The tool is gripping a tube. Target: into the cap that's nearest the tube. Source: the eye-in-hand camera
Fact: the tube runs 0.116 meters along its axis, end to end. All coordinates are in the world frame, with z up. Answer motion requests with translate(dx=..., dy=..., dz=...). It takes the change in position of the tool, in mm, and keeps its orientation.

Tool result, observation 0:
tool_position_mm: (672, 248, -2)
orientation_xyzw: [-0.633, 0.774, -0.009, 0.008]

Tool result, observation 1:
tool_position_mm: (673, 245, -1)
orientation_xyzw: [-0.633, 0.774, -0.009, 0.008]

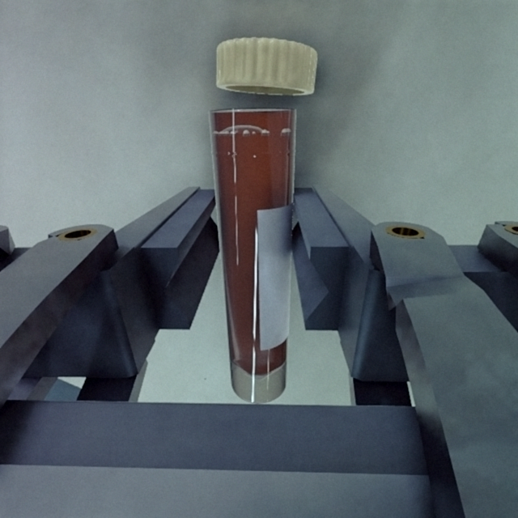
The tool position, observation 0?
(672, 248, -2)
